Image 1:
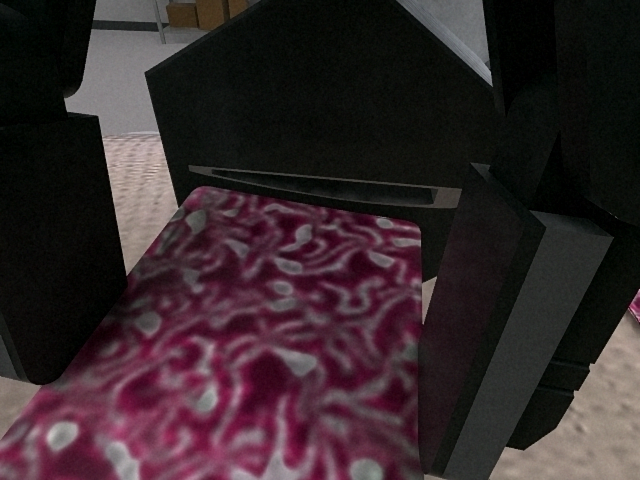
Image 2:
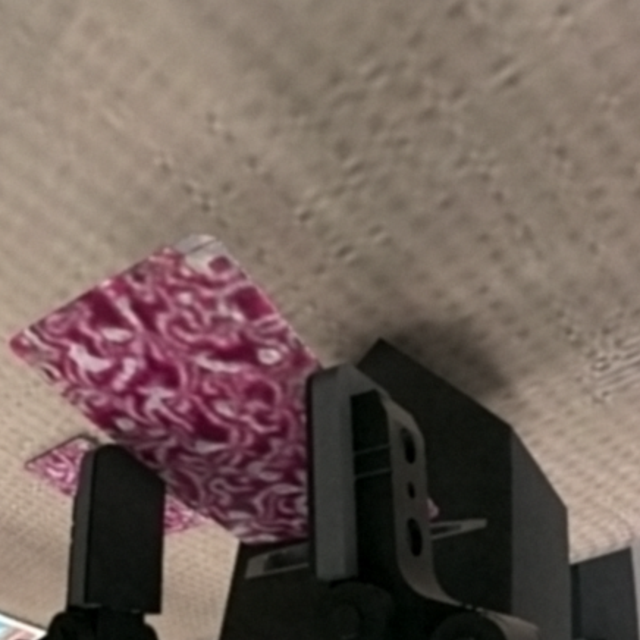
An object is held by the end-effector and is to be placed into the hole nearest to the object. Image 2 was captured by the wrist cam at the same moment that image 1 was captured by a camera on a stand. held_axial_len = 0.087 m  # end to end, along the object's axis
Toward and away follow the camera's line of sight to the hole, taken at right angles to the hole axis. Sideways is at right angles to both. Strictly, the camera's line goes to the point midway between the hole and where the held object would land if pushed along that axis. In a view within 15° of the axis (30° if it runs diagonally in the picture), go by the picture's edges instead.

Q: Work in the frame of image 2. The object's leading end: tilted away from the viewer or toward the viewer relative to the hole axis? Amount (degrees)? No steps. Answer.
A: 1° away

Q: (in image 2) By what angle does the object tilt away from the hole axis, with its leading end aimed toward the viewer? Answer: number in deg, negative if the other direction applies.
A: -1

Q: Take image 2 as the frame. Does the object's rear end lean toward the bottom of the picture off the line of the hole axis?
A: no

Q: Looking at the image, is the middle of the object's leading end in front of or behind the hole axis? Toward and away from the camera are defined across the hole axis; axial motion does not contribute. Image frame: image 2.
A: in front

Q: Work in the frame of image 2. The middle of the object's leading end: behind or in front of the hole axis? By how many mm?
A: 3.7 mm in front
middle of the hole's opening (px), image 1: [321, 188]
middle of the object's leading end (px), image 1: [305, 203]
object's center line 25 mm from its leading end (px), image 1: [278, 277]
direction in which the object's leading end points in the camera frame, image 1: [0.20, -0.68, 0.70]
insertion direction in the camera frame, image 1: [0.13, -0.66, 0.74]
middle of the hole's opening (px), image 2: [353, 543]
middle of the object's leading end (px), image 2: [336, 531]
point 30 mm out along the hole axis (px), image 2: [285, 492]
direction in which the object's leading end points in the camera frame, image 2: [0.54, 0.55, 0.64]
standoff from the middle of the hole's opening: 11.8 mm
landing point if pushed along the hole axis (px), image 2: [361, 550]
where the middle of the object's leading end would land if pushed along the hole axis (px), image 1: [312, 179]

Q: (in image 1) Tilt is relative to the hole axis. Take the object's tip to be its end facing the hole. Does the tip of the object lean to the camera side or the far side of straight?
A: It leans to the camera side, by 3°.

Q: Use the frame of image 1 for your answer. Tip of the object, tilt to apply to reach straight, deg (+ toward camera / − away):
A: -3°
